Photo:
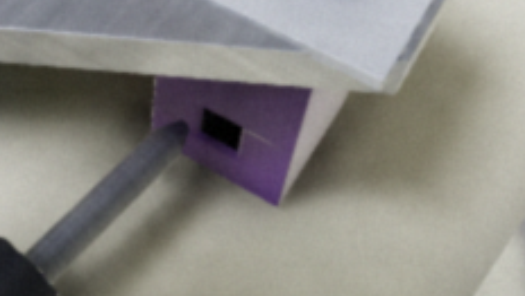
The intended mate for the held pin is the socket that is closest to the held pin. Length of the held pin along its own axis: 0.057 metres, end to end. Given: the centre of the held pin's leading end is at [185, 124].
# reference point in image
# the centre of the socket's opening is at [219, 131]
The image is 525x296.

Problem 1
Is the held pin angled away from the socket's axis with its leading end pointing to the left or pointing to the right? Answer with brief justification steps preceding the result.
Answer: Leading end at [185, 124]
30 mm back along its center line: [25, 281]
If it were straight, that would be at [49, 294]
The difference has a component of 28.6 px to the left
At about 8.48 px/mm, that's 28.6 / 8.48 = 3.4 mm
Its back end leans asin(3.4 / 30) = 7° that way, so its leading end points to the right
Answer: right
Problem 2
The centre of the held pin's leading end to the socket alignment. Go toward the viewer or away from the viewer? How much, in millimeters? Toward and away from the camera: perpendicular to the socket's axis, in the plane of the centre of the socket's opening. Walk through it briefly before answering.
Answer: Leading end at [185, 124], socket at [219, 131]
Gap along the axis ≈ 3.8 mm
Pushed straight in, it lands at [199, 106]
Its miss has a component of 7.9 px toward the viewer
Scale that way ≈ 3.94 px/mm
Offset = 7.9 / 3.94 = 2.0 mm
Answer: 2.0 mm away
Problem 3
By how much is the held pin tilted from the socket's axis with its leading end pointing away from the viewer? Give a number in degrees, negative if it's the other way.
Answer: -6
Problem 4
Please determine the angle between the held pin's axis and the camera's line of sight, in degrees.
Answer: 64
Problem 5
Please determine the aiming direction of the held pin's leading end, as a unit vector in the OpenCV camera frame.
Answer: [0.68, -0.58, 0.46]
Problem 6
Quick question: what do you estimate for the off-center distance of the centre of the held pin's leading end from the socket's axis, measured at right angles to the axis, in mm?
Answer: 4.7
